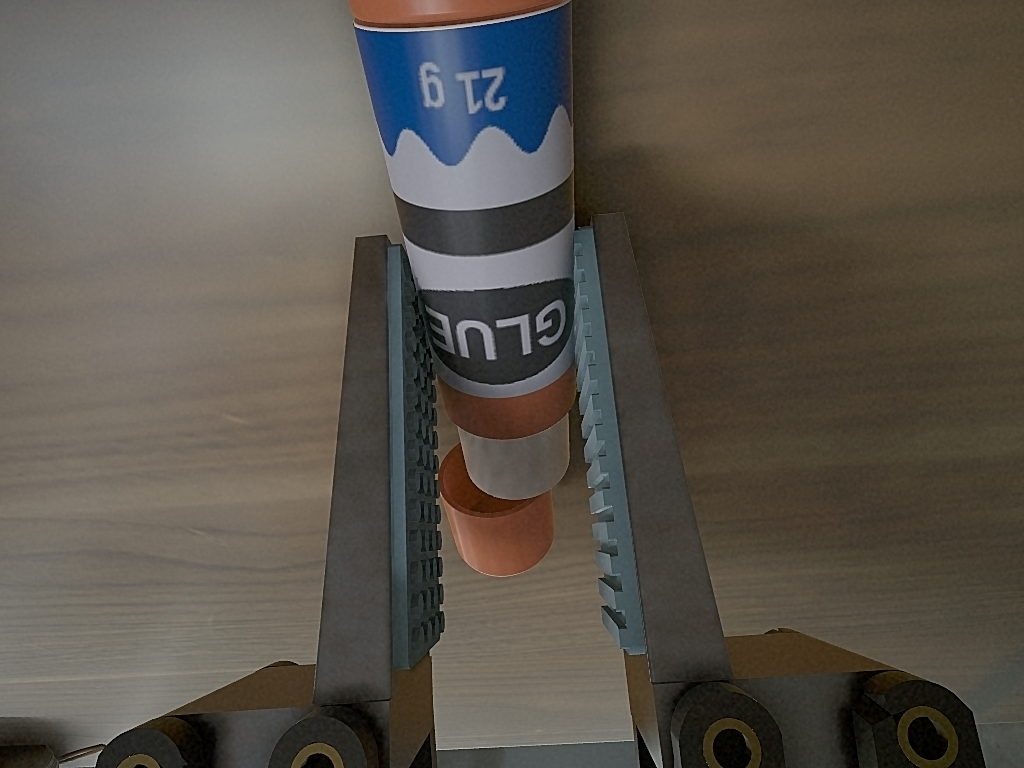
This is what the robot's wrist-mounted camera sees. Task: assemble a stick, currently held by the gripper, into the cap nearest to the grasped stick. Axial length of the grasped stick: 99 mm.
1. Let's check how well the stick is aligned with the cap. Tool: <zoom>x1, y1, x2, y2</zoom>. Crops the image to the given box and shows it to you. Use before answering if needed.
<zoom>230, 50, 840, 660</zoom>
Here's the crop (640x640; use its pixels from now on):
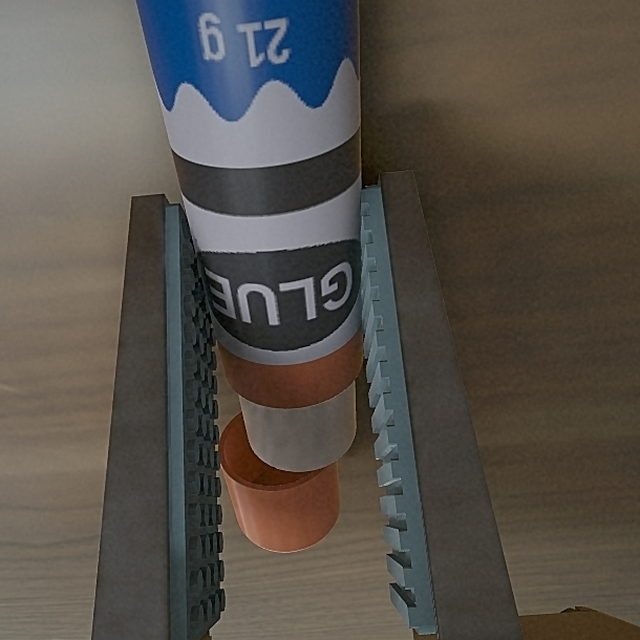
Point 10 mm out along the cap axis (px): (270, 409)
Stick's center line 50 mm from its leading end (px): (275, 213)
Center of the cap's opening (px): (276, 441)
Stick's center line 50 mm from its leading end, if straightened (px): (271, 209)
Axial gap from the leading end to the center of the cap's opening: 5.8 mm
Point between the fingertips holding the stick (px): (279, 239)
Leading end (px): (301, 427)
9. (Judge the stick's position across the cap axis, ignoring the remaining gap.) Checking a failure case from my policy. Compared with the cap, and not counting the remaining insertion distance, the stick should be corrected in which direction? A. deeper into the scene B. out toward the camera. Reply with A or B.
A
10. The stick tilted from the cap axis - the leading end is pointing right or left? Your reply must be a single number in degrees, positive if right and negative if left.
-1
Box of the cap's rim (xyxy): [224, 403, 328, 484]
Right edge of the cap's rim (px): (329, 432)
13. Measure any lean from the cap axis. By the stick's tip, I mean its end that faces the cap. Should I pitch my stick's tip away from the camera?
No.
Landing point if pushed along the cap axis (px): (304, 445)
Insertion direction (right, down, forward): [0.10, 0.76, 0.64]
